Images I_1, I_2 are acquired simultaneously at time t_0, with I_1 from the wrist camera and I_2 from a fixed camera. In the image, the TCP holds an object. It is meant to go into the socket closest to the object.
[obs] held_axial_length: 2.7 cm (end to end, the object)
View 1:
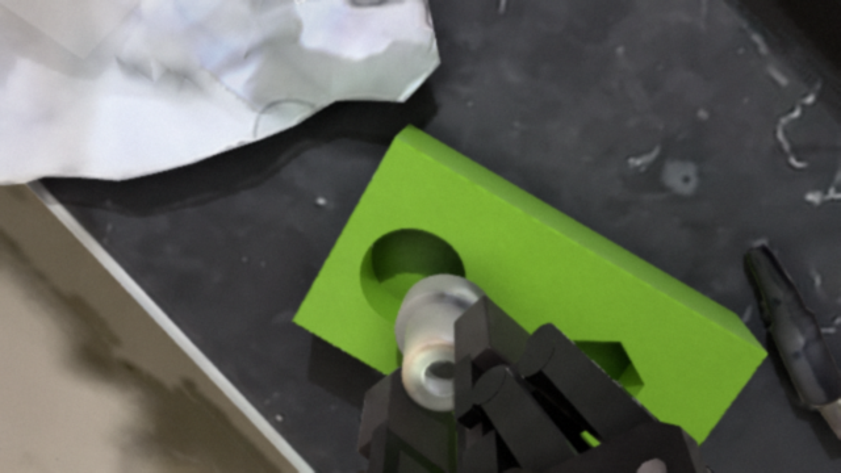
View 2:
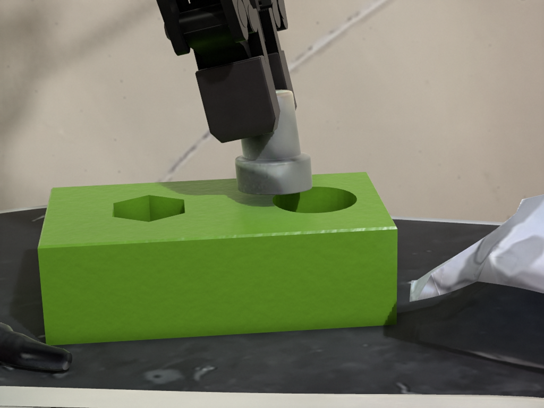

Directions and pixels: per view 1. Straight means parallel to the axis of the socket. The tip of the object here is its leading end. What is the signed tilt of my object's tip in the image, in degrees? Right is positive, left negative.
2°
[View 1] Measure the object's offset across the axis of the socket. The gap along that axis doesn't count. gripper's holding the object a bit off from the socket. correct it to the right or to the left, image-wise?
to the left
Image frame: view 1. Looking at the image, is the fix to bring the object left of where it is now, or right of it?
The fix is to bring it left.
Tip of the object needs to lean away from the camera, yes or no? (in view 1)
Yes
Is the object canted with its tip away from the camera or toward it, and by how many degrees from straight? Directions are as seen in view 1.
Tip toward the camera, 8°
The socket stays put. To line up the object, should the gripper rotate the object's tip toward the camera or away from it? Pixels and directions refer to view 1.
Rotate the tip 8° away from the camera.
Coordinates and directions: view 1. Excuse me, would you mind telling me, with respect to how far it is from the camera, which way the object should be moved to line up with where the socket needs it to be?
Nearer the camera
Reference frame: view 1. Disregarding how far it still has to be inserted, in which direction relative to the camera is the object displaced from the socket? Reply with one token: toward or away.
away
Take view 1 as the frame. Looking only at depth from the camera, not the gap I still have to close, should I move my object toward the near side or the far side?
Toward the near side.
